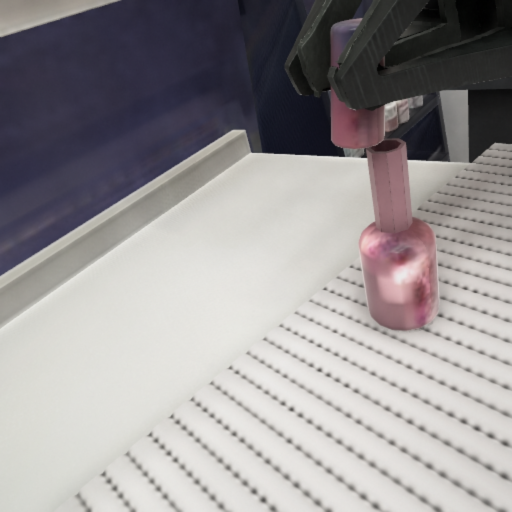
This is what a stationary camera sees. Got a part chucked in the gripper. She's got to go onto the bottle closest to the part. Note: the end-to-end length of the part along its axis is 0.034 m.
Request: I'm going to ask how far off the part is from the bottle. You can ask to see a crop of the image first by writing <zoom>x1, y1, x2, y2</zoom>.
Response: <zoom>240, 0, 460, 220</zoom>
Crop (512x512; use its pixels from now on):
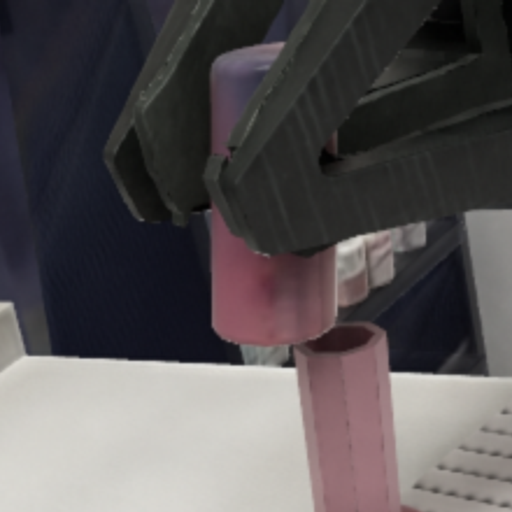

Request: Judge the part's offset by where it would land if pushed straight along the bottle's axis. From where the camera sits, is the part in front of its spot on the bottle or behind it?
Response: in front

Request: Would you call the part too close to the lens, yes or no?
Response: Yes

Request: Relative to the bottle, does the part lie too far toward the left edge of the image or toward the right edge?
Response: It lies too far toward the left edge.

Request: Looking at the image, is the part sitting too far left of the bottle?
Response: Yes

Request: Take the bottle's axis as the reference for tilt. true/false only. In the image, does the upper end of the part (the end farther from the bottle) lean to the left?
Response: false

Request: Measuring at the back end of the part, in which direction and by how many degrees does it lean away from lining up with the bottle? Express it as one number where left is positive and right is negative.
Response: -7°

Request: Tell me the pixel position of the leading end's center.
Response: (274, 326)

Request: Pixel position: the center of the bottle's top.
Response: (339, 339)

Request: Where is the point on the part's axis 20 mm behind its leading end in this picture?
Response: (273, 171)

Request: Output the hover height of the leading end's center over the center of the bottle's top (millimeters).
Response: 5.5

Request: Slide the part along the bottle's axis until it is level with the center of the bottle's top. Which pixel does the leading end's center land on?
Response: (279, 364)

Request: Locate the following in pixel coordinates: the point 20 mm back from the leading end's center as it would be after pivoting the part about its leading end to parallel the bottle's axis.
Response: (253, 174)
